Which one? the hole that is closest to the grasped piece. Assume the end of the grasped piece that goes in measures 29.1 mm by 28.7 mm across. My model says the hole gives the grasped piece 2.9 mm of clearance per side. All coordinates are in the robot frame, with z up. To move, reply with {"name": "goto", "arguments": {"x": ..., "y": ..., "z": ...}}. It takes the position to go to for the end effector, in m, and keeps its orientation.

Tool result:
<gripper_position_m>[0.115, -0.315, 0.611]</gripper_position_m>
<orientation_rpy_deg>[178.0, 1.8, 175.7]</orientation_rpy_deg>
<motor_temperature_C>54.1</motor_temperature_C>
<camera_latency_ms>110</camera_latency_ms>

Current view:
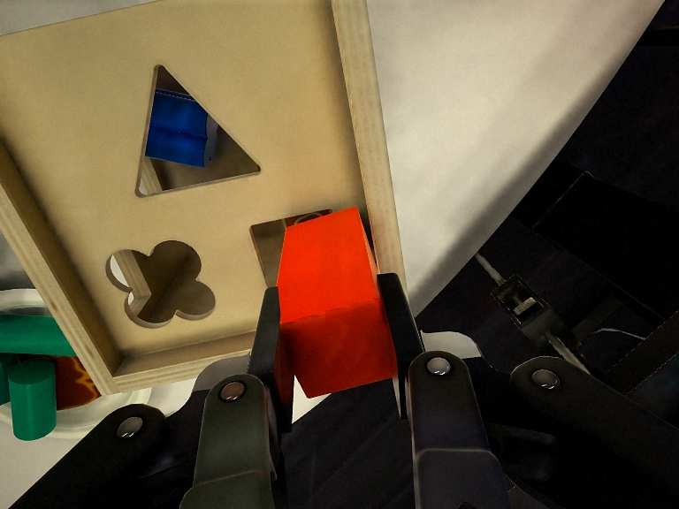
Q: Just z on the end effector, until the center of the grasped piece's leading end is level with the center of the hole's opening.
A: {"name": "goto", "arguments": {"x": 0.115, "y": -0.315, "z": 0.605}}
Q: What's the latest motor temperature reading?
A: 54.1 C
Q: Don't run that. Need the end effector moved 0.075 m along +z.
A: {"name": "goto", "arguments": {"x": 0.115, "y": -0.315, "z": 0.686}}
